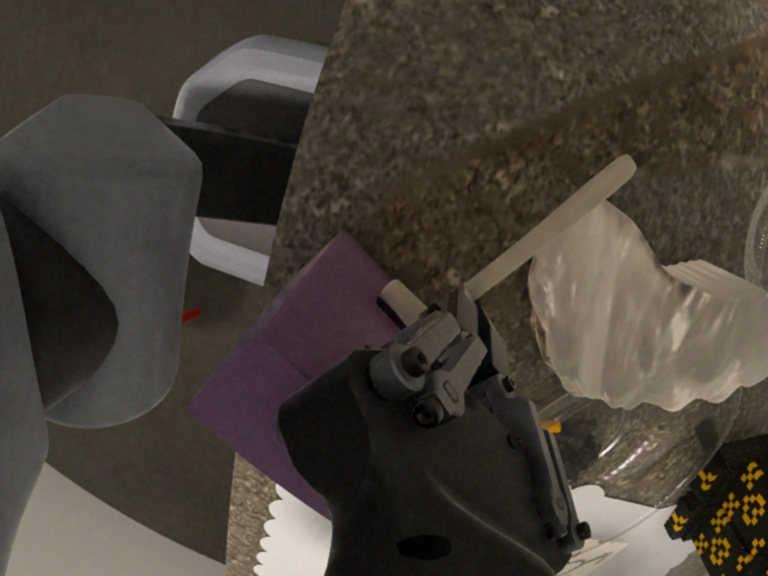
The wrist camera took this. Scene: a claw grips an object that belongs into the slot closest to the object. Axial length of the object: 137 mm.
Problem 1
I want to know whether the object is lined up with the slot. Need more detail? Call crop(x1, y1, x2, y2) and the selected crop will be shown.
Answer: crop(210, 80, 620, 490)
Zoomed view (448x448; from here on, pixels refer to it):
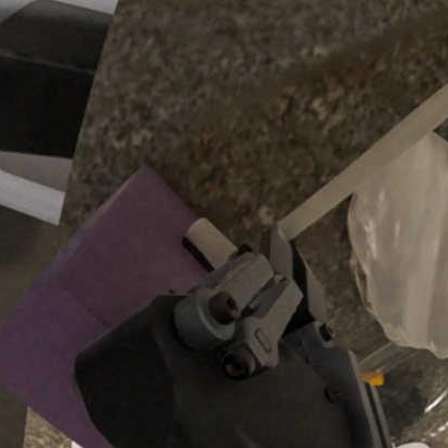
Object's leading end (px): x=223, y=277
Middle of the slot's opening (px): x=221, y=279
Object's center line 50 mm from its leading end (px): x=313, y=209
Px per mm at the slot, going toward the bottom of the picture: 2.1
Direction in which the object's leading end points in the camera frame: [-0.74, 0.60, 0.29]
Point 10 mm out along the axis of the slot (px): x=237, y=267
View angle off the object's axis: 72°
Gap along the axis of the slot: 4.9 mm
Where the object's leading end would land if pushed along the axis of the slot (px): x=215, y=283
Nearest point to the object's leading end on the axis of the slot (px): x=229, y=273

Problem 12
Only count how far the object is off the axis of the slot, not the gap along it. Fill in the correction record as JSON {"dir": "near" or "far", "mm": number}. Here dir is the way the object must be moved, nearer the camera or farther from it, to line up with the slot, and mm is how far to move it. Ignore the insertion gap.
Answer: {"dir": "far", "mm": 10.7}

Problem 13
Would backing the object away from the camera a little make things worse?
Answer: No

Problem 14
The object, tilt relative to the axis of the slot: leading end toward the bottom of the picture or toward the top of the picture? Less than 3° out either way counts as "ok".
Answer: ok
